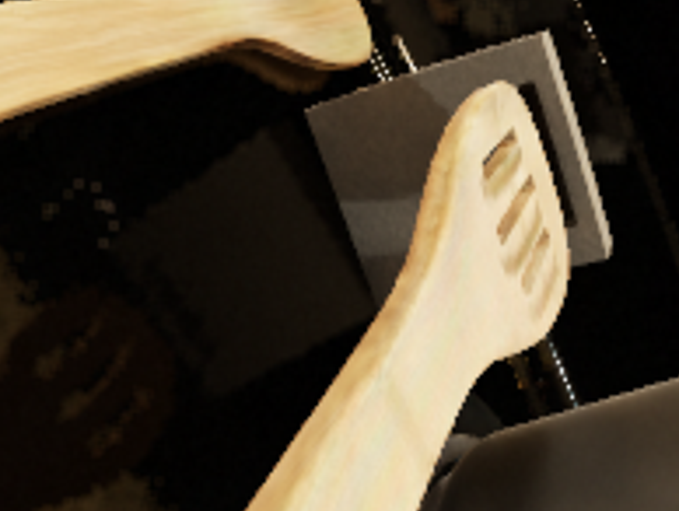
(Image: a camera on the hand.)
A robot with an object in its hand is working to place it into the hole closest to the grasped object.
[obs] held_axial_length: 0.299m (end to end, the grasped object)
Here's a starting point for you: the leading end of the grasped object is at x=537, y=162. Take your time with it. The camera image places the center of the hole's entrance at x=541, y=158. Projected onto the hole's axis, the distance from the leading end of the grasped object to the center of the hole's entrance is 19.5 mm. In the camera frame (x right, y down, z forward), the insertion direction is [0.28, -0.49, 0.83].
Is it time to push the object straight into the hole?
No. Swing the object's tail end 4.4° up in the image, pivoting on its leading end. Move the object 2.4 mm down in the image. Then guide it straight in.

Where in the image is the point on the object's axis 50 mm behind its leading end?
x=510, y=217

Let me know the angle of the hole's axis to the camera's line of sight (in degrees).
12.3°

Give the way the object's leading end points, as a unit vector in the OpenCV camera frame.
[0.28, -0.55, 0.78]

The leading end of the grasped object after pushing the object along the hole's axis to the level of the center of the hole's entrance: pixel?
x=545, y=150

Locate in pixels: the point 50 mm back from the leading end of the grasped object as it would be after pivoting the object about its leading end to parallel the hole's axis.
x=511, y=201
